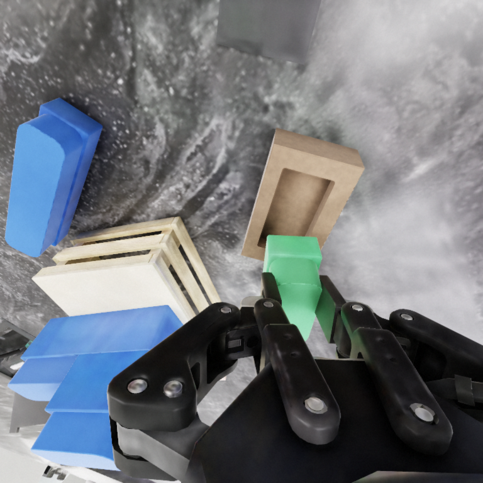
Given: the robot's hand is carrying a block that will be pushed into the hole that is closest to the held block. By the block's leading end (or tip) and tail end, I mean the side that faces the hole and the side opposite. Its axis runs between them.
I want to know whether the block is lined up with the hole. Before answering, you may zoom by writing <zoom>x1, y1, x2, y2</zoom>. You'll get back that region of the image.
<zoom>150, 110, 420, 380</zoom>
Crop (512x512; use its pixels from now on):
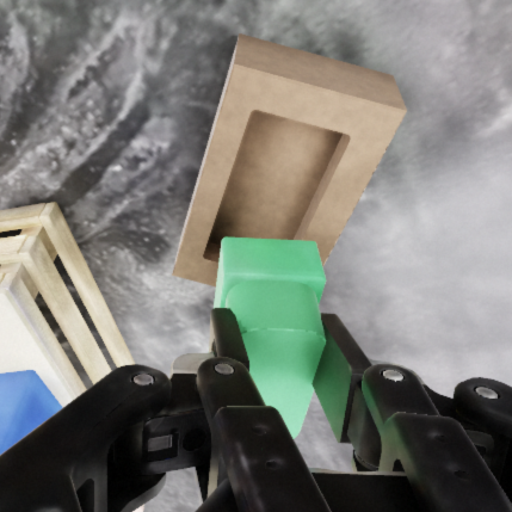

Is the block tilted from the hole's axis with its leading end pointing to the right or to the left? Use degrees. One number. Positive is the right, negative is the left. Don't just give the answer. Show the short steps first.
Leading end at (256,305)
30 mm back along its center line: (264,371)
If it were straight, that would be at (253,370)
The difference has a component of 11.4 px to the right
At about 3.11 px/mm, that's 11.4 / 3.11 = 3.7 mm
Its tail end leans asin(3.7 / 30) = 7° that way, so its leading end points to the left
Answer: -7

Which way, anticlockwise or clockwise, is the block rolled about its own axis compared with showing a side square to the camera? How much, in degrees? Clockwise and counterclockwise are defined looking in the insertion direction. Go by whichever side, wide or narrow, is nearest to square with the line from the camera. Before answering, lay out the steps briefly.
Across its leading end, its midline runs from (214,303) to (299,307)
Square to the camera, that would run from (214,309) to (300,300)
So it's rolled about 12° clockwise
Answer: 12° clockwise

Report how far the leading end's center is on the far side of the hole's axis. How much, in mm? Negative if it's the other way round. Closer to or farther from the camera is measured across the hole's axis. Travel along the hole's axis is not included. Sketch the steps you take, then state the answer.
Leading end at (256,305), hole at (269,203)
Gap along the axis ≈ 15.5 mm
Pushed straight in, it lands at (258,276)
Its miss has a component of 73.5 px further from the camera
Scale that way ≈ 2.13 px/mm
Offset = 73.5 / 2.13 = 34.5 mm
Answer: 34.5

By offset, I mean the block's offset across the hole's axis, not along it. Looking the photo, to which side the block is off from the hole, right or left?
Left

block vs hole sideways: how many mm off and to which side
2.8 mm, left

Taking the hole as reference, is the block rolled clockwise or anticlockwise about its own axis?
anticlockwise

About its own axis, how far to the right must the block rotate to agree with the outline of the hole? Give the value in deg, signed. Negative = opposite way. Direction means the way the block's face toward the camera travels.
10
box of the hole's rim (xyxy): [202, 108, 352, 279]
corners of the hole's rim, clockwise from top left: (251,108), (352,135), (282,279), (202,258)
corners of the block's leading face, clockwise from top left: (222,236), (317,240), (285,361), (207,357)
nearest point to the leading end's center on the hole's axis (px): (268,230)
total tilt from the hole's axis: 7°
